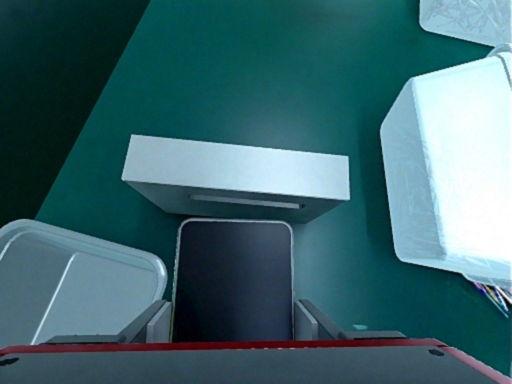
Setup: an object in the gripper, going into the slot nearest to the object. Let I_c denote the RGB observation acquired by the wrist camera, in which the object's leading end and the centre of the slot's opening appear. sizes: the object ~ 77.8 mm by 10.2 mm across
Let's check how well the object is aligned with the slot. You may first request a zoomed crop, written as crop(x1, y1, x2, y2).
crop(140, 170, 350, 380)
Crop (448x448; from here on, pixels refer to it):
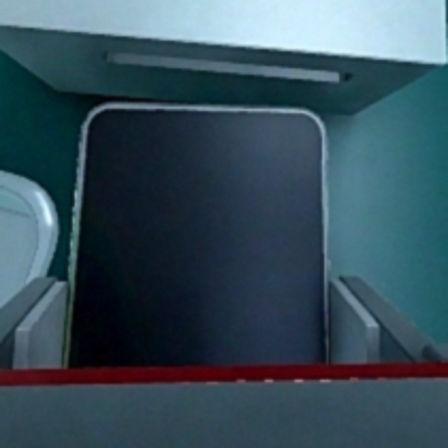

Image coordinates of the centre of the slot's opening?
(227, 67)

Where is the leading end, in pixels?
(207, 105)

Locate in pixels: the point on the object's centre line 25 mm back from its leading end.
(204, 184)

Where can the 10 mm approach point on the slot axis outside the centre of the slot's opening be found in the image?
(225, 98)

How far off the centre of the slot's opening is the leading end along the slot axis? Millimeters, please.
12 mm

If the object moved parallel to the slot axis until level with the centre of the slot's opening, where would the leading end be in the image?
(210, 70)

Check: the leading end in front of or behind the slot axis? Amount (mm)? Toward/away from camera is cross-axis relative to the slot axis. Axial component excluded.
Can't tell exactly from this view: somewhere between 1 mm in front and 11 mm behind. I'd look again from closer, or from another side.

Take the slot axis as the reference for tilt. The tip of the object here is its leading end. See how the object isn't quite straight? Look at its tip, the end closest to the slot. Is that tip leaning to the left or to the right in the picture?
Left

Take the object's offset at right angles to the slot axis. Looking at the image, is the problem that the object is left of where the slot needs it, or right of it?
It's left of it.

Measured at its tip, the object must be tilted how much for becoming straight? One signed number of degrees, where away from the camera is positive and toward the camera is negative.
+2°

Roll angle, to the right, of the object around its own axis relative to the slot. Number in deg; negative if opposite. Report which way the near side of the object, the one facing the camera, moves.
1

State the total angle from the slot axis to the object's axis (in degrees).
4°
